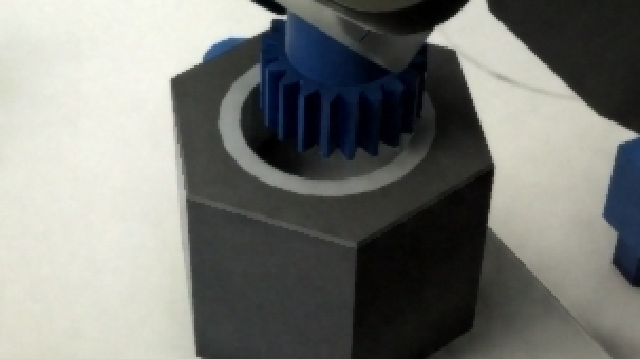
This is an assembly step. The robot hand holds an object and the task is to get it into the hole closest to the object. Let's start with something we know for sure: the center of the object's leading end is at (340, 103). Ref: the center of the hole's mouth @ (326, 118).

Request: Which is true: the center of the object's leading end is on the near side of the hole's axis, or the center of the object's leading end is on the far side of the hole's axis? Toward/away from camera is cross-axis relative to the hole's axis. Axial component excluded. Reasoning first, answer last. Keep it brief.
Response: Leading end at (340, 103), hole at (326, 118)
Gap along the axis ≈ 1.6 mm
Pushed straight in, it lands at (340, 112)
Its miss has a component of 6.6 px to the far side
Scale that way ≈ 4.86 px/mm
Offset = 6.6 / 4.86 = 1.4 mm
=> far side

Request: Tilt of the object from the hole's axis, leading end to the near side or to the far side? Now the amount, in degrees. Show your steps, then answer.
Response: Leading end at (340, 103)
10 mm back along its center line: (343, 49)
If it were straight, that would be at (342, 48)
The difference has a component of 0.4 px to the near side
At about 4.83 px/mm, that's 0.4 / 4.83 = 0.1 mm
Its top leans asin(0.1 / 10) = 1° that way, so its leading end points to the far side
=> far side, 1 degree
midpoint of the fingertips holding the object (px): (340, 13)
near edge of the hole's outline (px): (324, 180)
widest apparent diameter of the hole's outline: 175 px
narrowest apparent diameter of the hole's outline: 119 px
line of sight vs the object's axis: 47 degrees
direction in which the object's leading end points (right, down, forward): [0.04, 0.69, 0.72]
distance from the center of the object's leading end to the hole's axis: 2.4 mm
